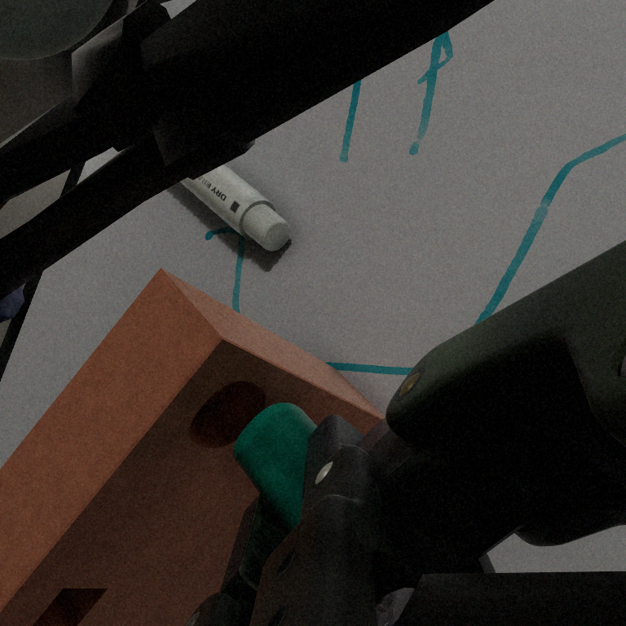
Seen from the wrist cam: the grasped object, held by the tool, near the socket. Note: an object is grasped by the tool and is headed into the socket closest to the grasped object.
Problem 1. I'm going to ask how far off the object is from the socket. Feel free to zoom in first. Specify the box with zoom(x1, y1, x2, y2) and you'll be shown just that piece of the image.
zoom(150, 300, 330, 480)
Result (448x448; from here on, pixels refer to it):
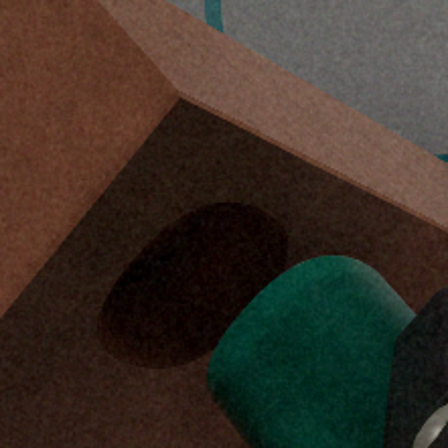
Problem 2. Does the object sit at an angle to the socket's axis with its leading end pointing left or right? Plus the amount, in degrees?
0°
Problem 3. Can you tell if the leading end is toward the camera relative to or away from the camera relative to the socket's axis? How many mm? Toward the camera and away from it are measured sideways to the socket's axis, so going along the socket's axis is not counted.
Away, 3.8 mm
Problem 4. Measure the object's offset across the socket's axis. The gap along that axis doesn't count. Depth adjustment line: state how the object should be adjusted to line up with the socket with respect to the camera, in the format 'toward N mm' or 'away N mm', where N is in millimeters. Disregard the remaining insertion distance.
toward 3.8 mm
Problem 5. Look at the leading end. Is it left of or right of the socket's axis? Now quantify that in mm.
Right, 4.4 mm
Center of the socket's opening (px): x=196, y=287
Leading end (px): x=297, y=334
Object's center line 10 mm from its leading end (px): x=357, y=408
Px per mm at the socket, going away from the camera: 6.3
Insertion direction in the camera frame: [-0.58, -0.54, 0.61]
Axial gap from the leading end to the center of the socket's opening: 8.7 mm
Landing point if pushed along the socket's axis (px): x=247, y=275
